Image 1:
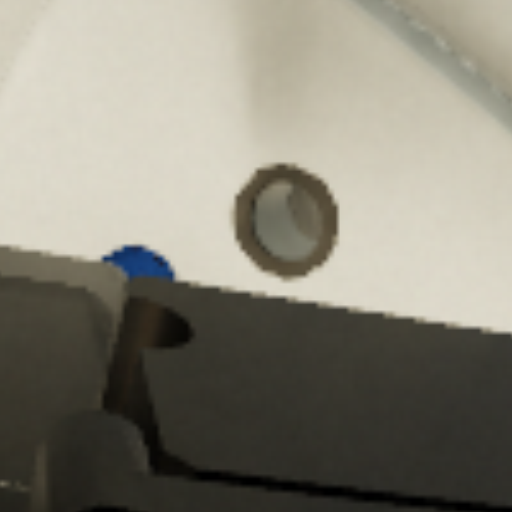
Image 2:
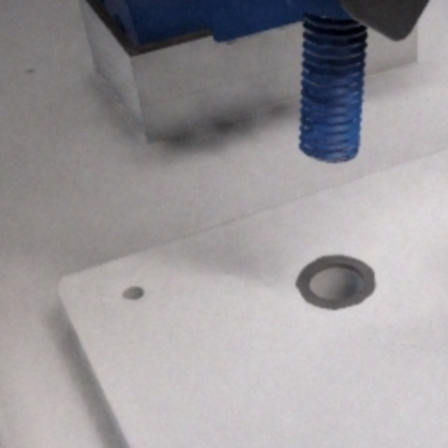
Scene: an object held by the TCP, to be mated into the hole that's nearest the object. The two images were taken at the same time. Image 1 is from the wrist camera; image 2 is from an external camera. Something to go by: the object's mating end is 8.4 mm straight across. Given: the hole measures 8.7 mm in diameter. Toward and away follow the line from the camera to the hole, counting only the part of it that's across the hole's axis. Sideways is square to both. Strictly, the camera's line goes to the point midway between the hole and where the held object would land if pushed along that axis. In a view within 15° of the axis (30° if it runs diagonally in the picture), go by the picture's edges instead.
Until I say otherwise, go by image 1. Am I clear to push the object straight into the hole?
Not yet. Tilt the object's back end 6° toward the top of the picture and 8° further from the camera, pivoting on its leading end. Move the object 3.0 mm nearer to the camera. Then slide it straight in.
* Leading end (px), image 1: (138, 286)
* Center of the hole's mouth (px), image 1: (285, 221)
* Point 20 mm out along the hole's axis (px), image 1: (195, 259)
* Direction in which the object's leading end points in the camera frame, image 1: [0.42, -0.24, 0.88]
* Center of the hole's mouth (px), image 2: (336, 281)
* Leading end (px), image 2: (329, 150)
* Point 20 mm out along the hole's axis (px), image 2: (329, 177)
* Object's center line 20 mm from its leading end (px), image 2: (338, 4)
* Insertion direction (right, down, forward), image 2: [0.02, 0.73, 0.68]
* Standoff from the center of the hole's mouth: 26.4 mm
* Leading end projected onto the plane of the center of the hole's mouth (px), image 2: (337, 293)
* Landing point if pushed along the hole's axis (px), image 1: (264, 233)
